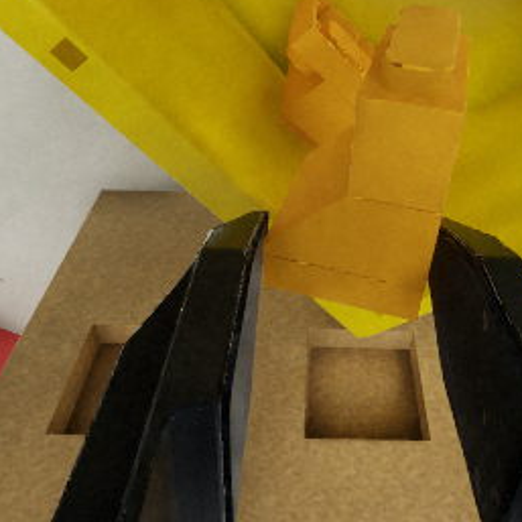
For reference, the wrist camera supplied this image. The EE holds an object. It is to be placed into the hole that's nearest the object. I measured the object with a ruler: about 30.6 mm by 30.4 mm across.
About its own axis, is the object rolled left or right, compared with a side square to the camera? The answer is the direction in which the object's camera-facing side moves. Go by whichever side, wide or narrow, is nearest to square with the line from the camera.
Left

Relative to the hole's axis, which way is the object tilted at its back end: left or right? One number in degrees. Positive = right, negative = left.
1

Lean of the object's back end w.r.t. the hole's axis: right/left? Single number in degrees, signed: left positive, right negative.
-1

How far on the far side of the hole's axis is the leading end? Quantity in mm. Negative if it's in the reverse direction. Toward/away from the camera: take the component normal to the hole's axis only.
-10

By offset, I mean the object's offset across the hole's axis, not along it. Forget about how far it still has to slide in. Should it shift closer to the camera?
No

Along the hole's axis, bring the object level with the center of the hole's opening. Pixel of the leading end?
(341, 407)

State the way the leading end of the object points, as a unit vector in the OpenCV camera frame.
[-0.03, 0.81, 0.59]

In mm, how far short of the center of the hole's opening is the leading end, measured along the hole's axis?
69 mm

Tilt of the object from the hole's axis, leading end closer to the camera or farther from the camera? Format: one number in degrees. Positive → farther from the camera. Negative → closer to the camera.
-1

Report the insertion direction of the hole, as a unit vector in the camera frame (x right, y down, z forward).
[-0.01, 0.80, 0.60]

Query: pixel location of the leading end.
(354, 248)

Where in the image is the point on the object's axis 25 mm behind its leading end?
(363, 155)

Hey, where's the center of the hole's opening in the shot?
(363, 379)

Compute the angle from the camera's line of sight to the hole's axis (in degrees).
30

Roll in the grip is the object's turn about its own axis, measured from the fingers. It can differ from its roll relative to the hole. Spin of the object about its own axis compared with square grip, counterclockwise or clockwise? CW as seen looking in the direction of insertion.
Clockwise

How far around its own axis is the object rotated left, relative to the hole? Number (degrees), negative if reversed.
14

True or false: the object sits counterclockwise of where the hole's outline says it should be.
False.
